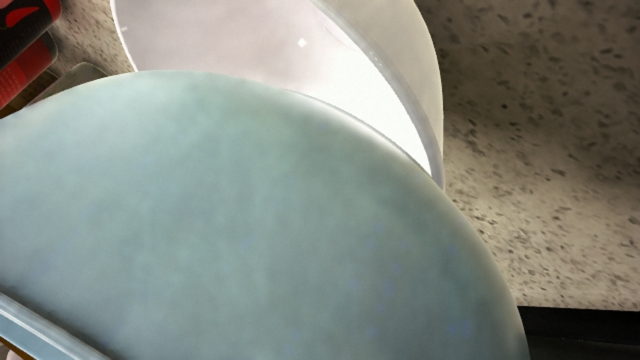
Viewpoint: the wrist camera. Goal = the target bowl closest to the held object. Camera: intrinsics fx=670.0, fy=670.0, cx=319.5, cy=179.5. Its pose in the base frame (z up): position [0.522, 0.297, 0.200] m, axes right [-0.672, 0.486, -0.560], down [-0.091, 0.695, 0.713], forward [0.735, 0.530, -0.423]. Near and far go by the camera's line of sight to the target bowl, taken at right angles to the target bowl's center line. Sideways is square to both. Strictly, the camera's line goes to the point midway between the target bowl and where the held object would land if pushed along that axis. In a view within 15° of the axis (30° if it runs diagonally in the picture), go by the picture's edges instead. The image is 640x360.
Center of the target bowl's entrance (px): (264, 110)
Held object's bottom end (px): (329, 182)
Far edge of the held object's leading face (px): (291, 216)
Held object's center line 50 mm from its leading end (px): (240, 327)
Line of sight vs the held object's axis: 65°
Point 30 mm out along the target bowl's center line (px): (206, 176)
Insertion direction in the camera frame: [0.56, -0.71, 0.42]
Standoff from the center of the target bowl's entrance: 12.4 mm
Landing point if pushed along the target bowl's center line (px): (352, 152)
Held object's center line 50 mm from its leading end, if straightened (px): (225, 317)
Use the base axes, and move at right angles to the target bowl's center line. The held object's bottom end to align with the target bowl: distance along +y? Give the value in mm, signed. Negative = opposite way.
-16.5
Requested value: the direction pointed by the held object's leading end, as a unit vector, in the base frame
[0.06, -0.08, -1.00]
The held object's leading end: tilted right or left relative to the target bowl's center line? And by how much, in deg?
Left, 6°
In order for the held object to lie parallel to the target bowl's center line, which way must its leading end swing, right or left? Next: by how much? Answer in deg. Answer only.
Right, 6°
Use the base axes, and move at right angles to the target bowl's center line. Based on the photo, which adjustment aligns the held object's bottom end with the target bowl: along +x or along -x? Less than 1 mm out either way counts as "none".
+x
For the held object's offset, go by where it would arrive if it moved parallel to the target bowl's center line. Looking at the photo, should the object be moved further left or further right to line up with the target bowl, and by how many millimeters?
Further left, 29.6 mm
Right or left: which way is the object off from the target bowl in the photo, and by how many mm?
Right, 29.6 mm
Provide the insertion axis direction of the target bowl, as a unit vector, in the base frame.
[0.00, 0.00, -1.00]
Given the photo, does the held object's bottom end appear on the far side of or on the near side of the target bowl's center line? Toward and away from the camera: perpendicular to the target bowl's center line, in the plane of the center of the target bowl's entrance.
Near side
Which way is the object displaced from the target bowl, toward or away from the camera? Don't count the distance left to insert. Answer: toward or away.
toward
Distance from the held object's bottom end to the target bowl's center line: 33.7 mm
